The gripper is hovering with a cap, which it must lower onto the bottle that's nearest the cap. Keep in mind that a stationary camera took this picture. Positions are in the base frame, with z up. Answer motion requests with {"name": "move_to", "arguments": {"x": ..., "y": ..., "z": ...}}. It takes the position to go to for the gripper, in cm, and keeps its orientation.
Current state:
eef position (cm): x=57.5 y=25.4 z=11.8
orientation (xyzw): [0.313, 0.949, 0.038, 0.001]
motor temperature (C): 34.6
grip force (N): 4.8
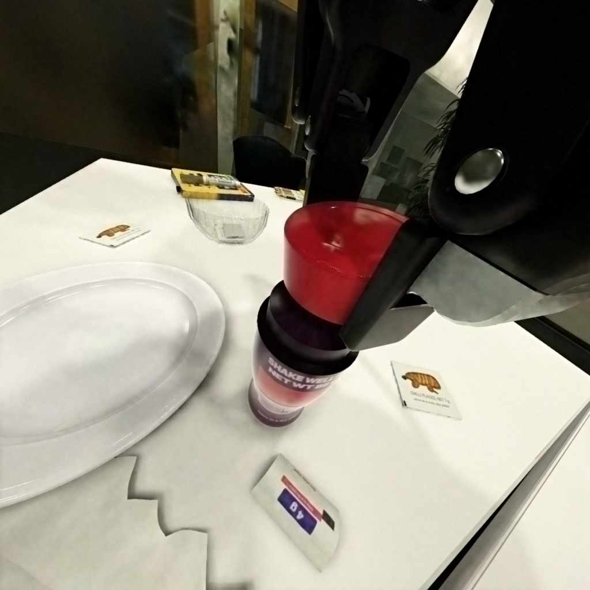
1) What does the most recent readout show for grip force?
4.8 N
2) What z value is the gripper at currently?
11.8 cm
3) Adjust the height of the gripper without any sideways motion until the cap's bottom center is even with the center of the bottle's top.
{"name": "move_to", "arguments": {"x": 57.5, "y": 25.4, "z": 10.4}}
